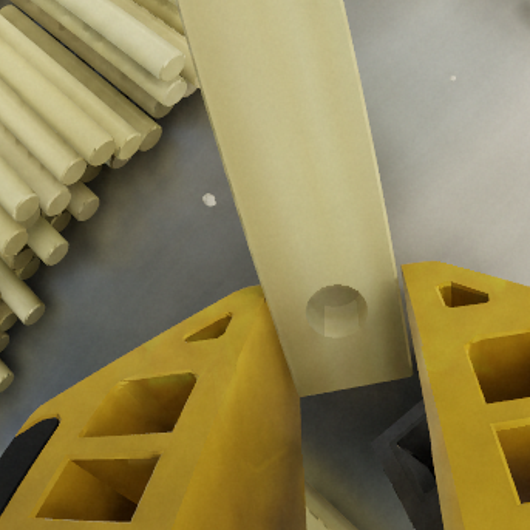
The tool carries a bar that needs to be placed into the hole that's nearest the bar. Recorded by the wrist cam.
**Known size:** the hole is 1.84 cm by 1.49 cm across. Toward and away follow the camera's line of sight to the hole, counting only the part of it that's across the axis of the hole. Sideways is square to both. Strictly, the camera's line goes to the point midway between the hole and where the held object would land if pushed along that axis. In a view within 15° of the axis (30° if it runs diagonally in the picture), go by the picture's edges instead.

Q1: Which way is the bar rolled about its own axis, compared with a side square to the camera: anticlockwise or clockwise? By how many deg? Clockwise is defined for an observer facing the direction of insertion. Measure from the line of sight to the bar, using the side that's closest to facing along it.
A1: clockwise, 5.0 degrees

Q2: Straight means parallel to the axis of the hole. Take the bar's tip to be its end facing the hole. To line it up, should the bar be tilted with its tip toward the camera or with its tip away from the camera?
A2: Tilt it 5.6° with its tip toward the camera.

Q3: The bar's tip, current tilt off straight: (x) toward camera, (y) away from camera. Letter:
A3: y

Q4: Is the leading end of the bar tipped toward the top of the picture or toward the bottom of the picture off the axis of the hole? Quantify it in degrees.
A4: down, 27.4 degrees

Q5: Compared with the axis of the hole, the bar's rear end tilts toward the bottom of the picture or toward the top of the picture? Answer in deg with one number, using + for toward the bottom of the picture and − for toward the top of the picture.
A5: -27.4

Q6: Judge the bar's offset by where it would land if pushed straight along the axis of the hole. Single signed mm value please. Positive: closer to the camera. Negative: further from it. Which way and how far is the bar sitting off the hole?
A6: -1

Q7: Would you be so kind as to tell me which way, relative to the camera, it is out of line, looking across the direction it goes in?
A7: Away from the camera

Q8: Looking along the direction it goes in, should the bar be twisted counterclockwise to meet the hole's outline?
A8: Yes.

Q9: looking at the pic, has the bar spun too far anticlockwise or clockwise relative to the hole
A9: clockwise

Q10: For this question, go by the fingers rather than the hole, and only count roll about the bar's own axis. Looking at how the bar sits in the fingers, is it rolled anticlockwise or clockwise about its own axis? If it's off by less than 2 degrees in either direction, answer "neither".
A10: anticlockwise
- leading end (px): [353, 360]
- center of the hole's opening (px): [445, 438]
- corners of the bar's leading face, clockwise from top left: [301, 345], [401, 325], [414, 377], [298, 399]
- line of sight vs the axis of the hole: 39.0 degrees
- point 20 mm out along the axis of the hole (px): [388, 388]
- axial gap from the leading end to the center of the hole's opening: 29 mm
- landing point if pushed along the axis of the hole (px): [442, 437]
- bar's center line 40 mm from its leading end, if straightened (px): [153, 185]
